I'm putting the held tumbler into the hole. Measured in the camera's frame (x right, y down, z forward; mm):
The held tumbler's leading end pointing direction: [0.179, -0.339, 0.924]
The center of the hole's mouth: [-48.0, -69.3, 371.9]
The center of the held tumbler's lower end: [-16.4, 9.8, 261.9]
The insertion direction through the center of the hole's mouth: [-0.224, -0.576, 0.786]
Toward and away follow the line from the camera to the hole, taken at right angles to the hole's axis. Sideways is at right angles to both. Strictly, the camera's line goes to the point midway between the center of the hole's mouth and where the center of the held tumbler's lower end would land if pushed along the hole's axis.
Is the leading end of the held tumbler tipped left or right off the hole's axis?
Right
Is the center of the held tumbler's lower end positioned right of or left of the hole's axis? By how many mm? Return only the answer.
Right, 1 mm
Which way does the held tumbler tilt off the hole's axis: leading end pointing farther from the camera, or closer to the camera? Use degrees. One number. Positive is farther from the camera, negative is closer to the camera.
+21
